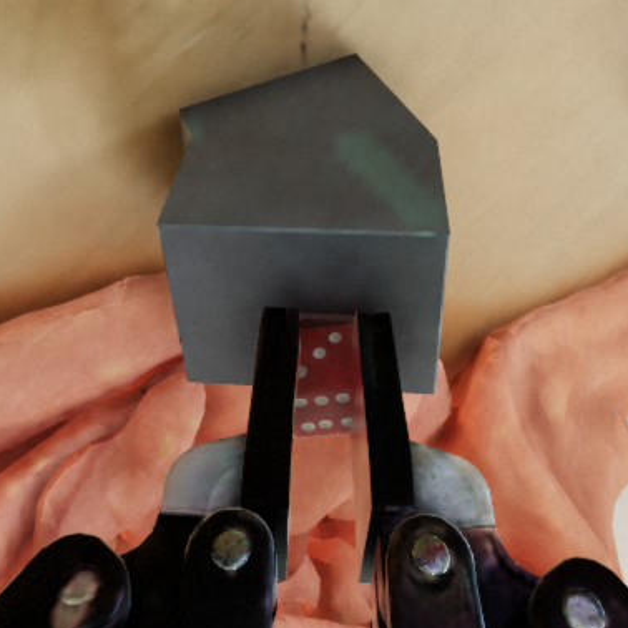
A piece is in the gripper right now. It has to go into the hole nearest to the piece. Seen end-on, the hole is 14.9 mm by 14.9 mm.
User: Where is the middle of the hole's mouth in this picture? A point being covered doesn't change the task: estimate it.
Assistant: (310, 344)

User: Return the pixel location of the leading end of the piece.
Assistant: (323, 349)

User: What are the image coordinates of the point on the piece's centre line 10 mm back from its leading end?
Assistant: (324, 393)

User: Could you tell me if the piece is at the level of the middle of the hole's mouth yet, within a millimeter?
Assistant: Yes

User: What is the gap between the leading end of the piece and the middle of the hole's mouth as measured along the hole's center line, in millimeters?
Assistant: 0.9

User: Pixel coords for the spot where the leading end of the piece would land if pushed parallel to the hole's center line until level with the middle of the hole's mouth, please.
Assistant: (323, 346)

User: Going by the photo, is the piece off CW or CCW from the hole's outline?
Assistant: It's off 7° CCW.

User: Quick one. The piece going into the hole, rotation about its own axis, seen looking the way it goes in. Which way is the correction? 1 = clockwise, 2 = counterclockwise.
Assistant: 1

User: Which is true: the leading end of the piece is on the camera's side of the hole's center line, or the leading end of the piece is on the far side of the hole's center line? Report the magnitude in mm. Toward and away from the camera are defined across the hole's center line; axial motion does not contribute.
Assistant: 0.3 mm to the far side

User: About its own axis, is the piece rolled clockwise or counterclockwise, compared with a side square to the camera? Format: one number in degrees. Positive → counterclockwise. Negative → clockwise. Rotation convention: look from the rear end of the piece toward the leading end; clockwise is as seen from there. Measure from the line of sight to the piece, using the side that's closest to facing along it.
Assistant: 8

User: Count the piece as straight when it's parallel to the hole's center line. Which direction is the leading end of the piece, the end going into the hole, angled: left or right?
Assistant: left
